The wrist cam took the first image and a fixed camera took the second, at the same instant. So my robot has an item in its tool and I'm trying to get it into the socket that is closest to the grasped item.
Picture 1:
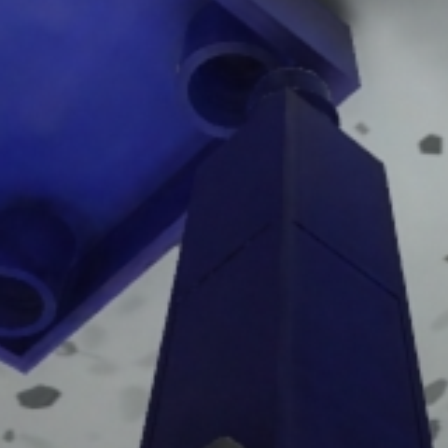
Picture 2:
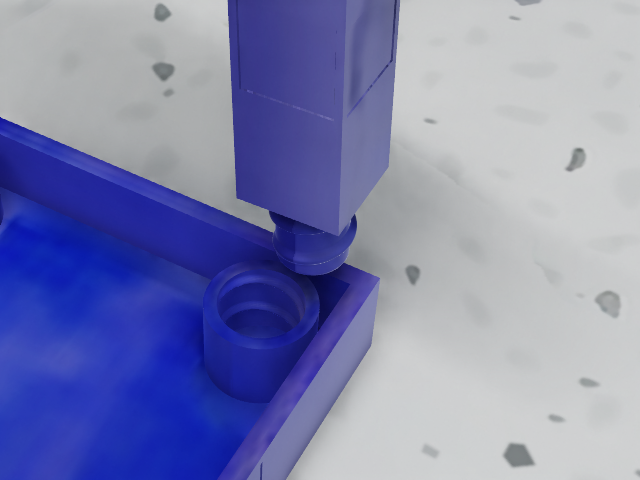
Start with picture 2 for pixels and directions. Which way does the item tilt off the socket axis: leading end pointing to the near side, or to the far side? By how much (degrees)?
near side, 2 deg
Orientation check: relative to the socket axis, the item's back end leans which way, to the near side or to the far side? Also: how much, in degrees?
far side, 2 deg
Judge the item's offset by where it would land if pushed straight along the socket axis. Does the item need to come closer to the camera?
Yes.
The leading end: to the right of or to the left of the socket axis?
right
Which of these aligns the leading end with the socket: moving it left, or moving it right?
left
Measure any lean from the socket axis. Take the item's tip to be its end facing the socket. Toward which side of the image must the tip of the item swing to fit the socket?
Left
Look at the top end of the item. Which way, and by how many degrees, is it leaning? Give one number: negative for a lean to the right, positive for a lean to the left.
+2°
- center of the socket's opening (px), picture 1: (232, 91)
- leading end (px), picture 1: (291, 99)
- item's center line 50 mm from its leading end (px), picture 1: (288, 250)
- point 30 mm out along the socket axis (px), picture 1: (225, 168)
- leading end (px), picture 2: (312, 249)
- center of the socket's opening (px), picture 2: (261, 303)
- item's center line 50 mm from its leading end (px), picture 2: (314, 109)
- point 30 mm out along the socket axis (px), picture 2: (263, 229)
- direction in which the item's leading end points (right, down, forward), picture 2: [-0.01, 0.70, 0.71]
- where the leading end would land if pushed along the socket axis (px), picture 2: (310, 277)
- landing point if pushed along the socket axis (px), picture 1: (290, 73)
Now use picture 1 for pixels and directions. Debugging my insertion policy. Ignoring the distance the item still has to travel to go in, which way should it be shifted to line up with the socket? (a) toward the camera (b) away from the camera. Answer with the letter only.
b
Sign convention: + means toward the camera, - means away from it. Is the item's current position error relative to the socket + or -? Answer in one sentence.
The error is +.
